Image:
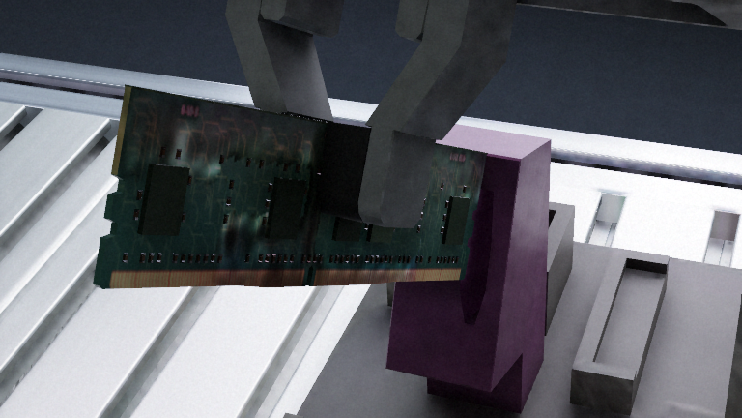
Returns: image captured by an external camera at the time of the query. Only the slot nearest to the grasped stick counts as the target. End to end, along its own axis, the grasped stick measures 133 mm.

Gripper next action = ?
Tilt the grasped stick's tail end 9° to the right and 12° toward the bottom of the picture, pivoting on its leading end. Move the grasped stick 11.3 mm toward the bottom of the picture. Then slide it straight in.
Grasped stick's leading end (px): (473, 215)
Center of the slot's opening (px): (476, 257)
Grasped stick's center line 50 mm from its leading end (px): (374, 207)
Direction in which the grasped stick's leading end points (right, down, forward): [0.48, 0.04, 0.88]
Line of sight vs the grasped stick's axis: 24°
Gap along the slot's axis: 4.5 mm
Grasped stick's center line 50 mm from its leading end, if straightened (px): (407, 263)
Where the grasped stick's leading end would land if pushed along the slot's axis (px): (478, 212)
